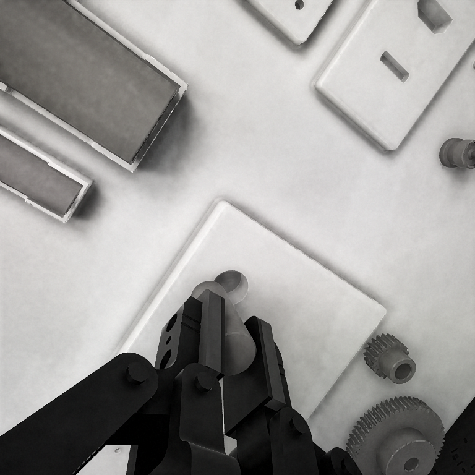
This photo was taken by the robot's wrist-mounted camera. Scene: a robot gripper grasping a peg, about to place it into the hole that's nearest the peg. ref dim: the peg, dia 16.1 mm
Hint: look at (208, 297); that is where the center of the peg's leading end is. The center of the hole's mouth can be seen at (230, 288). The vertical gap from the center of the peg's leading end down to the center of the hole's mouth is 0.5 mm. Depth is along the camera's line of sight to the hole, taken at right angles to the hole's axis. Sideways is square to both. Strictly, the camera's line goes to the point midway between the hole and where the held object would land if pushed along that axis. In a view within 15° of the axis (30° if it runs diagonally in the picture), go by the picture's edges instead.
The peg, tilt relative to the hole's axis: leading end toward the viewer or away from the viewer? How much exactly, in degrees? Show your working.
If it were straight, the peg would be seen about 26° from end-on
It's seen about 25° from end-on
Its back end leans 26 - 25 = 1° toward the viewer, so its leading end points away from the viewer
Final answer: away, 1 deg
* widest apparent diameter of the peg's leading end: 36 px
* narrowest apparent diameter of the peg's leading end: 33 px
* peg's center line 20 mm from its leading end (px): (216, 316)
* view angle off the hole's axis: 26 deg
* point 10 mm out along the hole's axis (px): (235, 296)
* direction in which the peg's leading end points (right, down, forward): [-0.24, -0.23, 0.94]
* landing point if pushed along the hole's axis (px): (208, 296)
